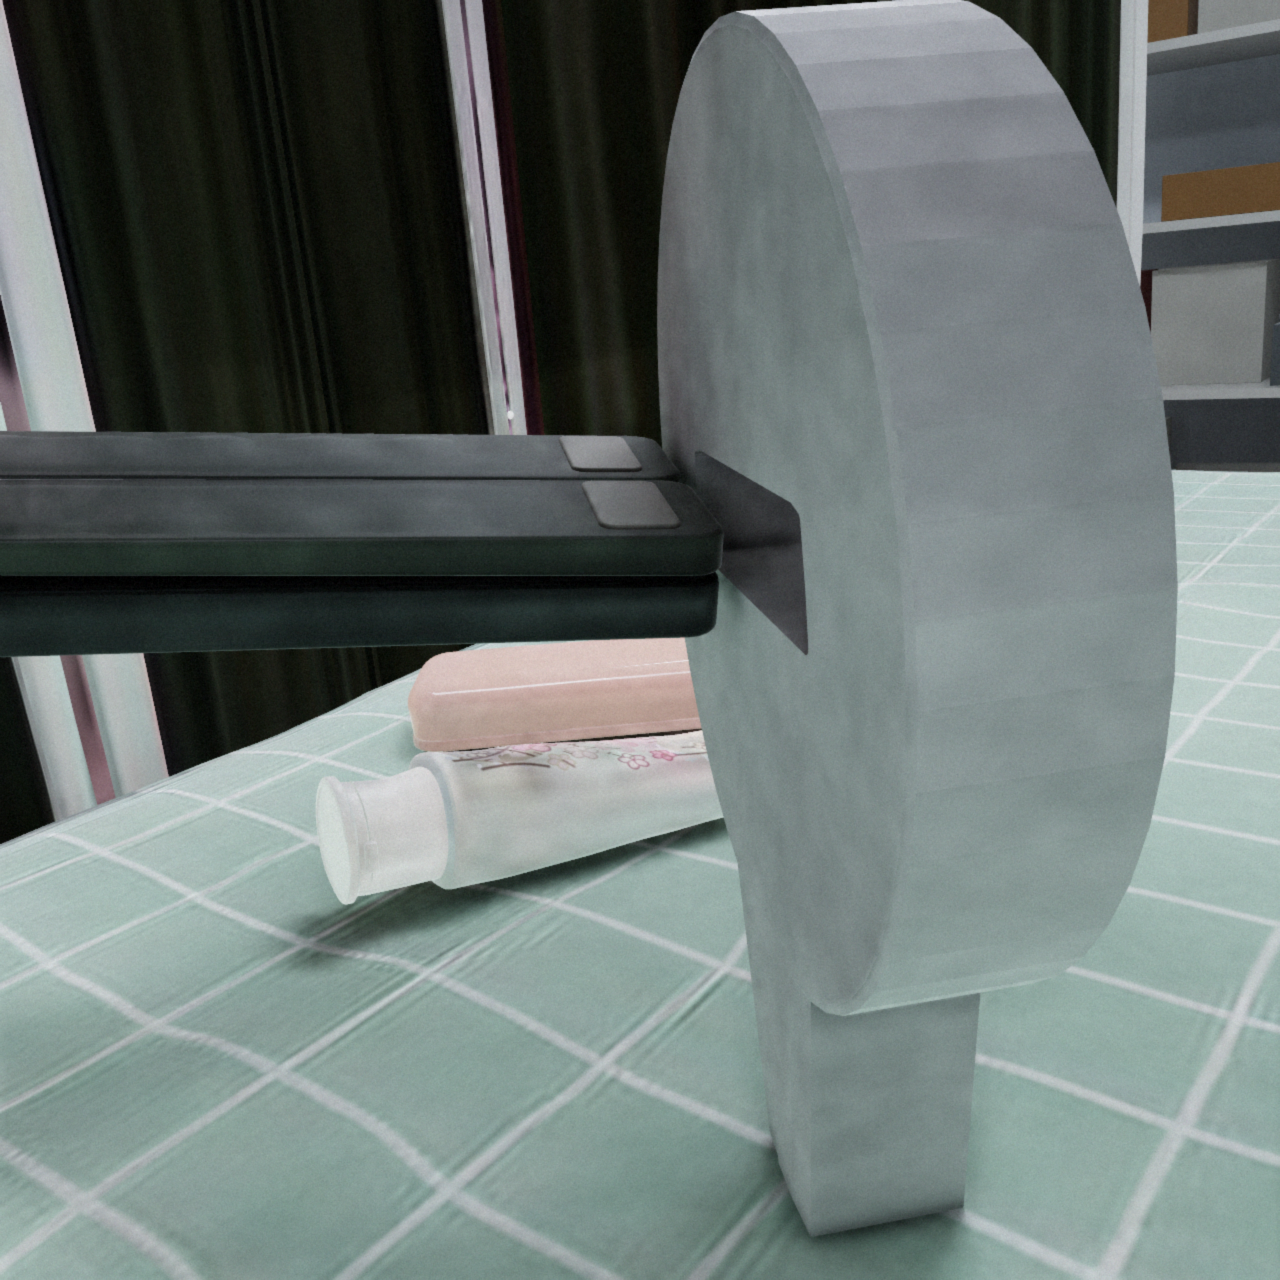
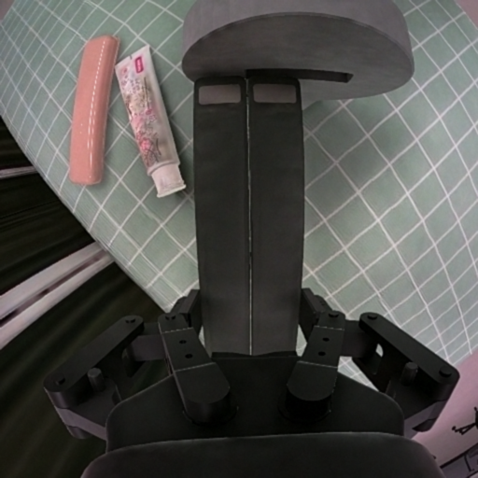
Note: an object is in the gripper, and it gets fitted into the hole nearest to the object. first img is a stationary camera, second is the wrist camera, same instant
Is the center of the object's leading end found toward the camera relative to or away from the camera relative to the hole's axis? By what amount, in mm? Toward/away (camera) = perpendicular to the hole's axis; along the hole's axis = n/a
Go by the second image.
away, 4 mm
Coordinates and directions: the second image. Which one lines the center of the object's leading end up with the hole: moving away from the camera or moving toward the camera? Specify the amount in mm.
toward, 4 mm
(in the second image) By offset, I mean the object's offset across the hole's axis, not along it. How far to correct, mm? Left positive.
-30 mm
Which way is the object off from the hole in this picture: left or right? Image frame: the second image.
left
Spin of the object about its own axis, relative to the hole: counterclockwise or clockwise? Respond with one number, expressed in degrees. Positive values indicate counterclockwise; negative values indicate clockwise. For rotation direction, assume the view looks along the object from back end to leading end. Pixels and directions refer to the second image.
-8
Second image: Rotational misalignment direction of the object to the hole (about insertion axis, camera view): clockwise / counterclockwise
clockwise
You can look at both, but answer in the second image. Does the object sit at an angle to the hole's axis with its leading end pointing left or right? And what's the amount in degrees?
left, 1 degree
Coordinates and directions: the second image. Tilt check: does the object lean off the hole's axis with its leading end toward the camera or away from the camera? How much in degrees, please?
away, 7 degrees
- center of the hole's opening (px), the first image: (741, 535)
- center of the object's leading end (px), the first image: (684, 524)
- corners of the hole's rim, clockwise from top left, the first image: (693, 446), (800, 508), (808, 658), (701, 553)
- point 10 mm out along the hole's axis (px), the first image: (670, 543)
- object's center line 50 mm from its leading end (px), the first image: (369, 525)
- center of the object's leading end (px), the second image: (246, 80)
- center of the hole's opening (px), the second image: (298, 74)
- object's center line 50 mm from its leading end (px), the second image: (248, 160)
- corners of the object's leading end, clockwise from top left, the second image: (195, 77), (297, 76), (292, 86), (200, 87)
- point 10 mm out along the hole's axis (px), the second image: (299, 89)
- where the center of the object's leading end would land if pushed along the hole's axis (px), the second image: (246, 76)
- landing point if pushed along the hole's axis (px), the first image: (700, 522)
